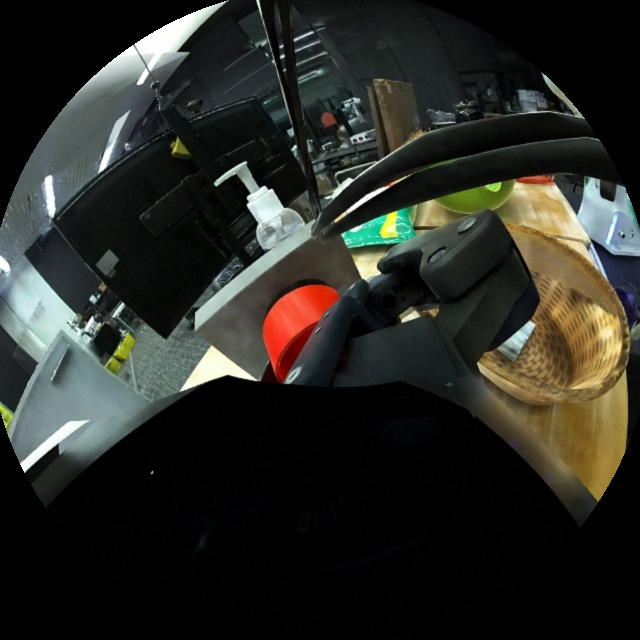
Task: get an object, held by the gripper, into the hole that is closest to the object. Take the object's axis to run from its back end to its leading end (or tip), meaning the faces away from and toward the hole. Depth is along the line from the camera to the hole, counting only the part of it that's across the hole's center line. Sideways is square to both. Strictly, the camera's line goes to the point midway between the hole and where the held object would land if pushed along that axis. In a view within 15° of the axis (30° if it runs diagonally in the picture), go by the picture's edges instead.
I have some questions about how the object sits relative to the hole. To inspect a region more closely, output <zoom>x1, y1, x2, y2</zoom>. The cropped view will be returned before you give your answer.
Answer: <zoom>200, 220, 380, 400</zoom>
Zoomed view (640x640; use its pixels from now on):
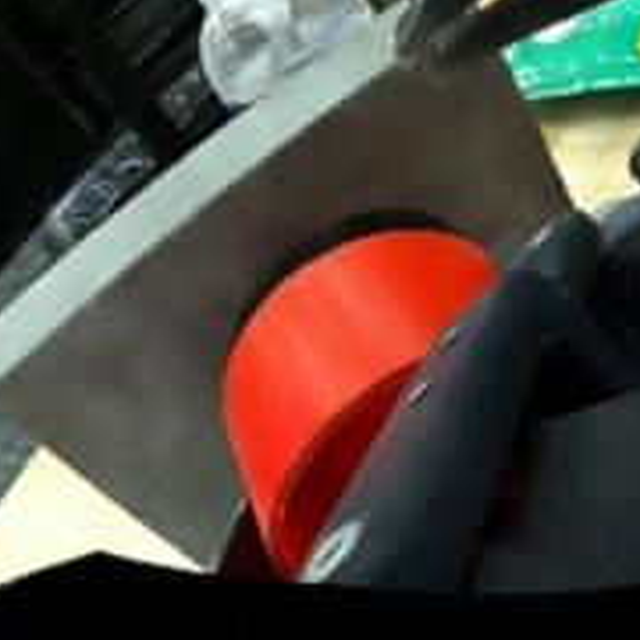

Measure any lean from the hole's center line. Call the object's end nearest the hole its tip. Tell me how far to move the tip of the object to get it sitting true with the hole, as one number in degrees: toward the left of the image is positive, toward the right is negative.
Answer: 4°

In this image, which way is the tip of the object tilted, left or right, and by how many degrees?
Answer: Right, 4 degrees

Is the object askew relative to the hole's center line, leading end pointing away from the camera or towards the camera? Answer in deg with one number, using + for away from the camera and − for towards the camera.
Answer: -6

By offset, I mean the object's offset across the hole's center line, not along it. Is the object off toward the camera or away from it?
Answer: toward

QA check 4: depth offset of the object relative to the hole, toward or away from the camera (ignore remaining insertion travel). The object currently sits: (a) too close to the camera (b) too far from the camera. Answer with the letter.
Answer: a

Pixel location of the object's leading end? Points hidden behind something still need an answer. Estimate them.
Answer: (376, 366)

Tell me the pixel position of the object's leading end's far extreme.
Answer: (437, 442)

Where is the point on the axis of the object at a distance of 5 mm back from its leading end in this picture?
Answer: (386, 382)

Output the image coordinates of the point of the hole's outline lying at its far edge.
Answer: (435, 429)

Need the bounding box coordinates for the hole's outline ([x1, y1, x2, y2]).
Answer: [229, 209, 499, 466]

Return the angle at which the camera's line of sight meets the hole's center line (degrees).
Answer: 38

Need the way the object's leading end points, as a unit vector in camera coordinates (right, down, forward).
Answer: [-0.42, -0.59, 0.69]

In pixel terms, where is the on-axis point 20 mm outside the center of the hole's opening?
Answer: (411, 397)

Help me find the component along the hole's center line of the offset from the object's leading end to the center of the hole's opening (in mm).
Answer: 17.2

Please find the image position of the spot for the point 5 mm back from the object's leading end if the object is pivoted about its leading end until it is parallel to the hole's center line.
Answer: (387, 379)

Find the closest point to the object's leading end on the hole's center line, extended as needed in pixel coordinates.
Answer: (405, 390)

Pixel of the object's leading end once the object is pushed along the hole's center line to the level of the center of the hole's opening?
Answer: (344, 323)

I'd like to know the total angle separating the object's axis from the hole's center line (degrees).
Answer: 7

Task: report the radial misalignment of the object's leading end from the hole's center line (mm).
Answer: 9.4
